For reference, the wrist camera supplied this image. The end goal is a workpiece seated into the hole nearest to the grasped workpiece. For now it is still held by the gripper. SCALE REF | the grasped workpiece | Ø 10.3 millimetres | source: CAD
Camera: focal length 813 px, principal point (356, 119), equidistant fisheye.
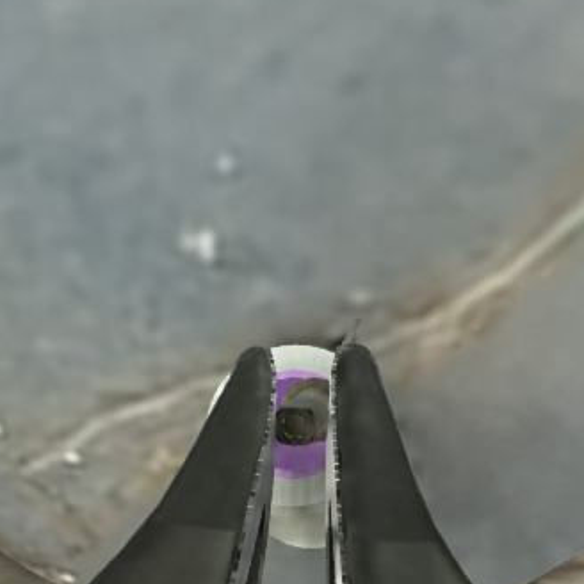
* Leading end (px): (315, 408)
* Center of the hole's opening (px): (293, 423)
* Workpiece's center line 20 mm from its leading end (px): (296, 425)
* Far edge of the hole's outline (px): (280, 378)
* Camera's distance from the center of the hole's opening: 13.0 cm
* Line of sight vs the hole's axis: 20 degrees
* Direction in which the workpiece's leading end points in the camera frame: [0.07, 0.24, 0.97]
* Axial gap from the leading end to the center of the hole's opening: 0.24 cm
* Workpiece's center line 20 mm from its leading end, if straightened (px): (303, 358)
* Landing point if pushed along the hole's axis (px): (316, 413)

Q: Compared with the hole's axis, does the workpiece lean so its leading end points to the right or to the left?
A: Right

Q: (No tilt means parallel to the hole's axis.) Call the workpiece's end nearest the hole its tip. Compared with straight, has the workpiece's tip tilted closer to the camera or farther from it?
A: Farther from the camera.

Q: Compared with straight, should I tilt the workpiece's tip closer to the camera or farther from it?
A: Closer to the camera.
